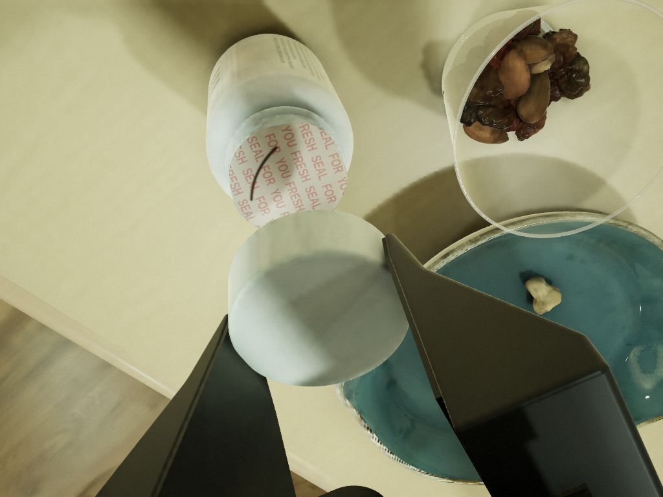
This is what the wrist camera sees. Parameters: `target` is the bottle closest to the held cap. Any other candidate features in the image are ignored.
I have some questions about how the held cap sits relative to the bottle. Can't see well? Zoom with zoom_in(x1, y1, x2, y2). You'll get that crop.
zoom_in(170, 20, 520, 370)
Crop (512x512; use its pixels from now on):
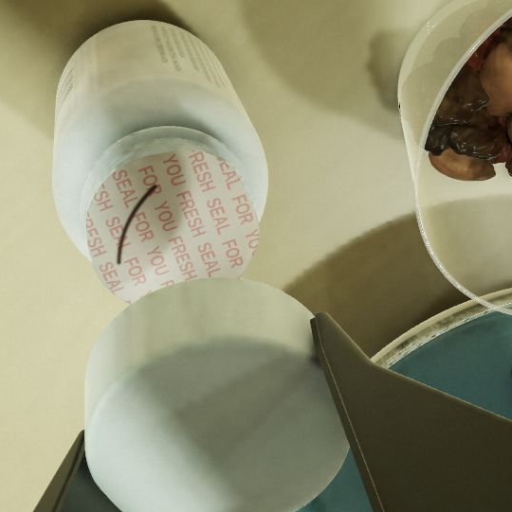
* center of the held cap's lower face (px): (210, 381)
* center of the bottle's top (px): (175, 236)
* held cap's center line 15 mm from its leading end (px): (220, 438)
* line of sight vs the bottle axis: 26 deg
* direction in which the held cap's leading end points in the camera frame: [-0.12, -0.58, 0.80]
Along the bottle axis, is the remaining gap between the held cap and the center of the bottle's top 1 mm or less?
no
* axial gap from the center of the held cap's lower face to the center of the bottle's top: 40.3 mm
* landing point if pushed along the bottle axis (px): (186, 276)
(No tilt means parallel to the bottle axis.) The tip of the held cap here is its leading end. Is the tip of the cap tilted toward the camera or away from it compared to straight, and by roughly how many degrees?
Toward the camera, 4°
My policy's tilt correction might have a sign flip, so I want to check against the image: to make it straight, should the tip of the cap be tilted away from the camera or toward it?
The tip should be tilted away from the camera.
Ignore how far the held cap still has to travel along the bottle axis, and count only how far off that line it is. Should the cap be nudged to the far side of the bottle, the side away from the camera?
No
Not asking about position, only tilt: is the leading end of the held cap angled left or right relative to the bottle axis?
right
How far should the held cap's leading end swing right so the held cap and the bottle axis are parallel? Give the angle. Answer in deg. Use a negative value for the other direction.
-2
